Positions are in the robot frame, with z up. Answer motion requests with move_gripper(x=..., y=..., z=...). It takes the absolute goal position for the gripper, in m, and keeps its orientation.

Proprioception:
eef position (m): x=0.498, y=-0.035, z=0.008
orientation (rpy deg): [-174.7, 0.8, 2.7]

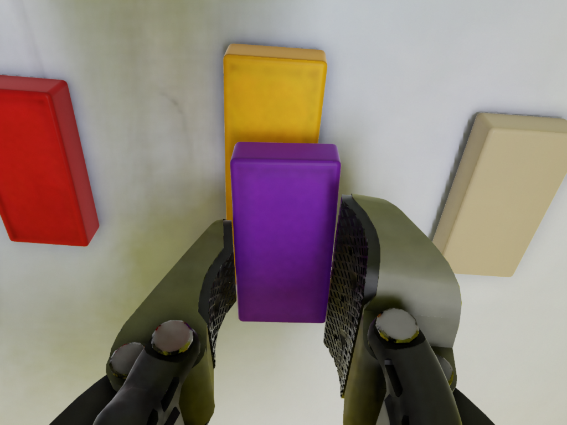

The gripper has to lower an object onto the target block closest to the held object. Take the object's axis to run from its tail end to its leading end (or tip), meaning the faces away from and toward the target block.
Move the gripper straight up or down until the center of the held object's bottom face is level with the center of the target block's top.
move_gripper(x=0.498, y=-0.035, z=-0.004)
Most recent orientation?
[-174.7, 0.8, 2.7]
